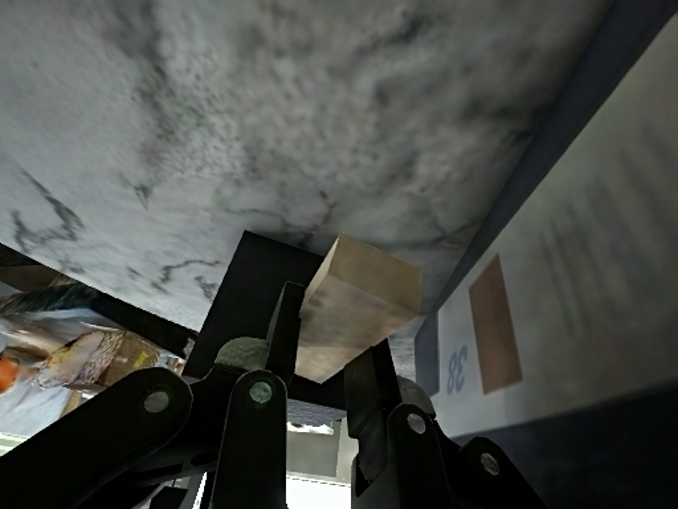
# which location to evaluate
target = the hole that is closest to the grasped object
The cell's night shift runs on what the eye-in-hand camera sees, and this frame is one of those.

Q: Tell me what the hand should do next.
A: Turn the grasped object 7.7° anticlockwise, as seen from its back end. Then guide it straight in.

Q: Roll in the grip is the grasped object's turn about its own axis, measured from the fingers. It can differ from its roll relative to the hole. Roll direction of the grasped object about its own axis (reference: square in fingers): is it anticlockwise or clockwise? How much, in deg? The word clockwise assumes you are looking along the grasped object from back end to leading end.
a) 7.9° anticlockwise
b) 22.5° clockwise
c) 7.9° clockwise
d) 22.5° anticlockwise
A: c

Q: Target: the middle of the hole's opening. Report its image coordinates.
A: (297, 362)

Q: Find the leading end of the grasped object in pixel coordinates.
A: (300, 357)

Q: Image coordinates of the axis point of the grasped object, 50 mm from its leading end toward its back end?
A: (342, 311)

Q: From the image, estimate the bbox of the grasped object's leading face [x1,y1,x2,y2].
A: [267, 332, 329, 384]

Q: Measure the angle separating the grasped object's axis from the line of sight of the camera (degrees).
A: 22.1°

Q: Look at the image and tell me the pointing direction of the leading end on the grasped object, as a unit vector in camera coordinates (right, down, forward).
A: [-0.37, 0.56, 0.74]

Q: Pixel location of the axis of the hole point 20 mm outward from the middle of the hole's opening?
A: (310, 348)

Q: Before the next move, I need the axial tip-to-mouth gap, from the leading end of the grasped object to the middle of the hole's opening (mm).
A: 5 mm

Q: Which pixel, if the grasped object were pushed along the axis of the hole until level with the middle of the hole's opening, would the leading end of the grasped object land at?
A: (297, 361)
